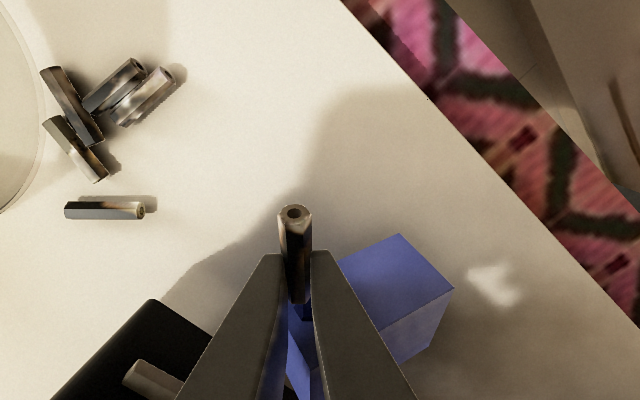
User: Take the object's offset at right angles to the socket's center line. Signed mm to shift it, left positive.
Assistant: -2.8 mm

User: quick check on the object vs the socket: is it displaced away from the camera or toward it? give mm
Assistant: away from the camera, 1.7 mm
